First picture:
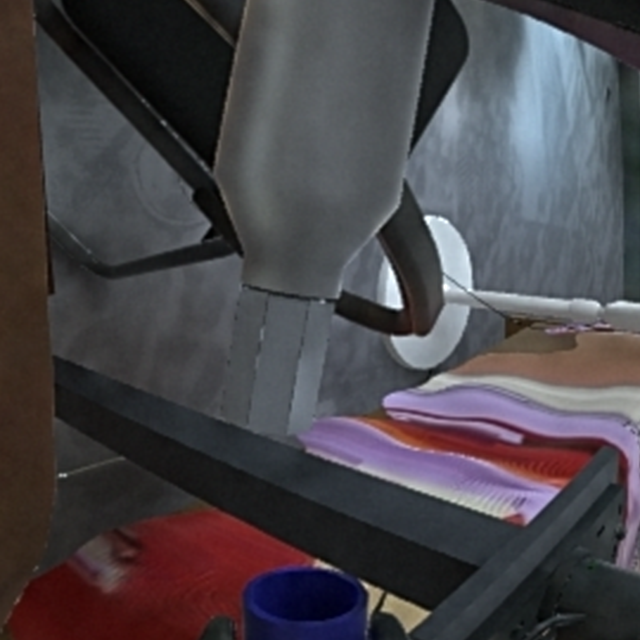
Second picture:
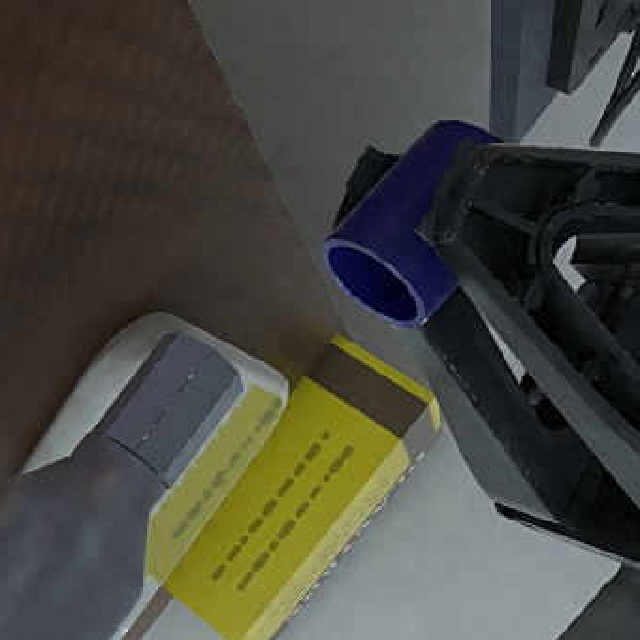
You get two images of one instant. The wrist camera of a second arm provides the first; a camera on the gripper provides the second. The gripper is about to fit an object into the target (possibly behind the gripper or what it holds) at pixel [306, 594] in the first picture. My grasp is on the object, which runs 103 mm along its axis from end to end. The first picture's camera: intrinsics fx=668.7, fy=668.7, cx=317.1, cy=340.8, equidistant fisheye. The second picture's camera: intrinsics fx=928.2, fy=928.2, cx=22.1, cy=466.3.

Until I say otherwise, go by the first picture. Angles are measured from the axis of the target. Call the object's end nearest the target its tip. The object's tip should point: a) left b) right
b

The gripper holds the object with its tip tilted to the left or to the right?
The tip is tilted to the left.

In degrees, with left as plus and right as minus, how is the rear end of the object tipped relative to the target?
-9°

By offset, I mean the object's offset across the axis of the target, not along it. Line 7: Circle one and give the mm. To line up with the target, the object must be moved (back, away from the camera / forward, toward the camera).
Forward, toward the camera, 8.4 mm

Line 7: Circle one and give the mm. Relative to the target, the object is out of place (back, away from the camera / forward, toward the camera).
Back, away from the camera, 8.4 mm

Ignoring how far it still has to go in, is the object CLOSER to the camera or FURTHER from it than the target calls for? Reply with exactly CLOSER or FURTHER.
FURTHER

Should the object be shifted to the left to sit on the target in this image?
No

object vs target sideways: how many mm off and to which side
5.8 mm, left

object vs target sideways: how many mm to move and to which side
5.8 mm, right

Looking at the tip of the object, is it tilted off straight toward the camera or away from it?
Away
